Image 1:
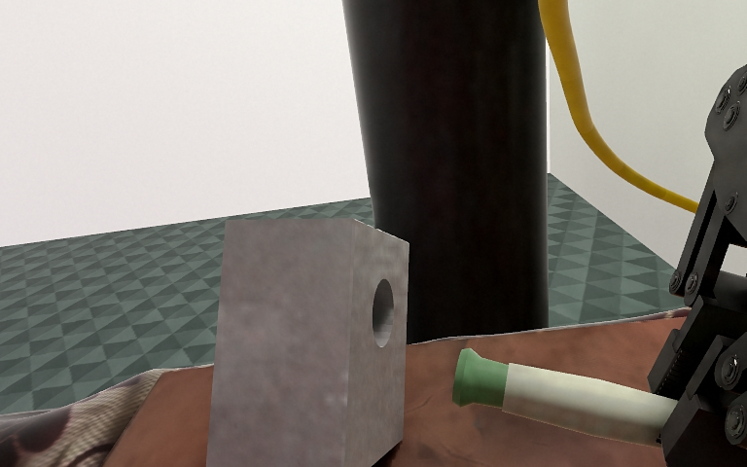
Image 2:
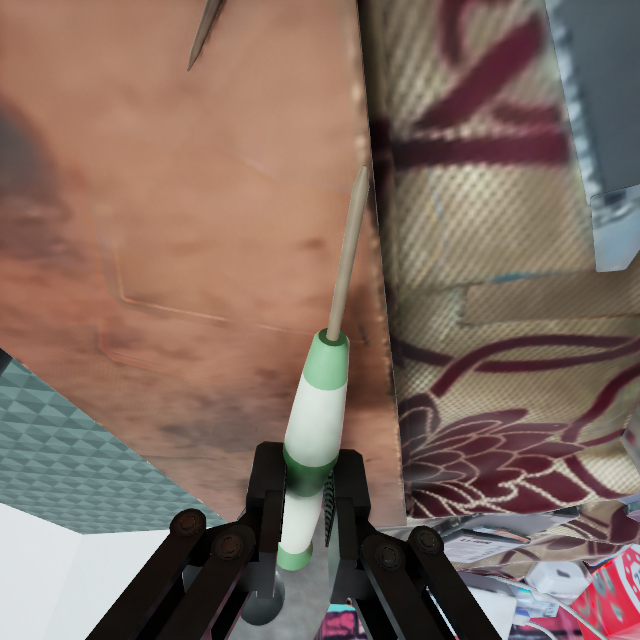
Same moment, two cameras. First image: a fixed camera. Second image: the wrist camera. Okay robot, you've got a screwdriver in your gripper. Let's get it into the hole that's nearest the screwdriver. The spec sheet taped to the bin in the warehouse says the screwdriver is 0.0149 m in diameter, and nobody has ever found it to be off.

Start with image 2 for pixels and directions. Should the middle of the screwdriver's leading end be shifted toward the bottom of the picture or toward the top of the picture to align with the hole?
down
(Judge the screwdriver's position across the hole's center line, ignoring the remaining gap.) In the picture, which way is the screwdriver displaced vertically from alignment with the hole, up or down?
Up
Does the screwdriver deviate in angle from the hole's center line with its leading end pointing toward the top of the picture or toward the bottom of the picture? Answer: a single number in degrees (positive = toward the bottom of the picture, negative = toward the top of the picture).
9
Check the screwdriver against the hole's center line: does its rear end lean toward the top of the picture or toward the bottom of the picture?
up
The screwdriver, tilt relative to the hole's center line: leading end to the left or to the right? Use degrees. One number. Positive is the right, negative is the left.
-1
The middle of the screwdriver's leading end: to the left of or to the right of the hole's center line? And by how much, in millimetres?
right, 10.6 mm
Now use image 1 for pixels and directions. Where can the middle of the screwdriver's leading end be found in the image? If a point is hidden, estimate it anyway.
(457, 375)
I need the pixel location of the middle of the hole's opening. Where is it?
(383, 312)
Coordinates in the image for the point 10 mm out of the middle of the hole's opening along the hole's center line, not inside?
(418, 314)
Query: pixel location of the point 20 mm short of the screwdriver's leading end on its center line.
(539, 394)
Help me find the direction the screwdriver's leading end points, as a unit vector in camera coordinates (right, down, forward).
[-0.94, -0.14, 0.30]
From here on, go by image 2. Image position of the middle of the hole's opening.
(260, 594)
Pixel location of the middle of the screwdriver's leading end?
(291, 549)
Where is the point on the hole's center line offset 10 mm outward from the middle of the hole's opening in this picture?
(259, 590)
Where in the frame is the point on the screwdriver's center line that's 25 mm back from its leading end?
(297, 518)
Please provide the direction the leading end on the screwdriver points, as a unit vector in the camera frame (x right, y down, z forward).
[-0.12, 0.77, 0.62]
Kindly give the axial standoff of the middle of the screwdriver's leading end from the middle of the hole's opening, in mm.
21.7 mm
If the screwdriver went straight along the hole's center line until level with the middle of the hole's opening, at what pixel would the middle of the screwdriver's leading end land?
(289, 561)
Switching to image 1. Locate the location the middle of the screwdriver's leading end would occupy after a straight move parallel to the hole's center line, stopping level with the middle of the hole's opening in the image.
(377, 368)
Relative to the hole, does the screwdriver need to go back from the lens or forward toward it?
Back from the lens, 2.1 mm.
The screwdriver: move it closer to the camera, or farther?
Farther
